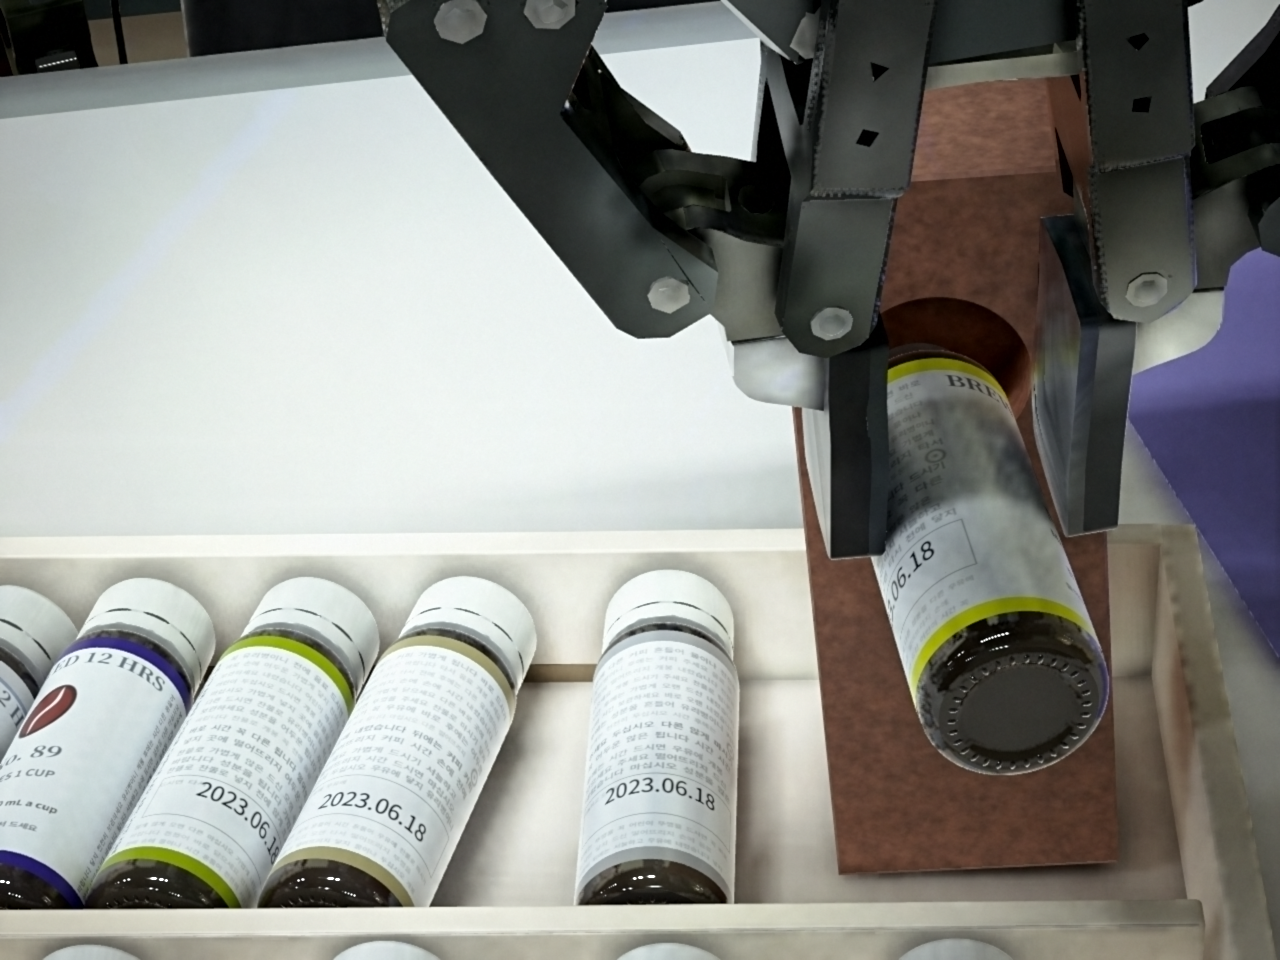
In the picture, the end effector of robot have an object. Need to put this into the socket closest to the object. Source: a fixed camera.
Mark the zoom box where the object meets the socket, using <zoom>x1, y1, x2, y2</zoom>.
<zoom>620, 100, 1250, 730</zoom>
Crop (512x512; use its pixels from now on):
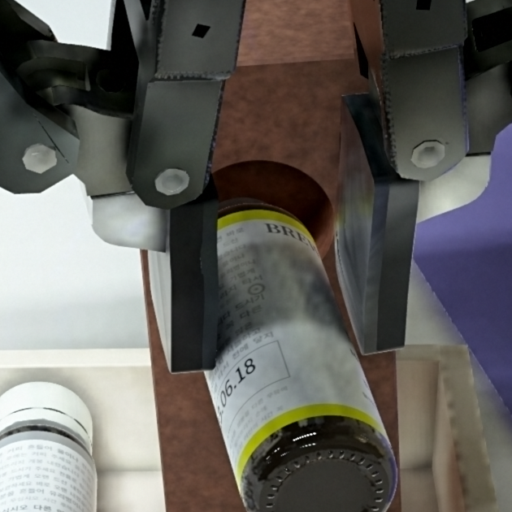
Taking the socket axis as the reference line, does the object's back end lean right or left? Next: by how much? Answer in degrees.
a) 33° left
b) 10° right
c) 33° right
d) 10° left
b
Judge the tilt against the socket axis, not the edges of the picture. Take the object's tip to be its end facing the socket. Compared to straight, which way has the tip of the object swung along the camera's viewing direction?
Toward the camera
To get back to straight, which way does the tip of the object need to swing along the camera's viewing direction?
Away from the camera
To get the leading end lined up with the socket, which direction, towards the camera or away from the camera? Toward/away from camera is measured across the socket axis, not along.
Away
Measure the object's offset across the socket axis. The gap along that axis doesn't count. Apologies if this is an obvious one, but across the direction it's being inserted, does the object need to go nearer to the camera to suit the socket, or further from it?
further
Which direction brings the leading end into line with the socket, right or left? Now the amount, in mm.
3.5 mm right
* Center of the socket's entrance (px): (257, 225)
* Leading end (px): (237, 237)
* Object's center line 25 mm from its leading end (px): (266, 323)
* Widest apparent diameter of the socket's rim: 154 px
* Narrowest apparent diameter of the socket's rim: 128 px
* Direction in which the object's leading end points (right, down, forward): [-0.12, -0.58, 0.81]
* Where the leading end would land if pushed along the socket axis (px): (237, 217)
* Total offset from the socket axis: 3.9 mm
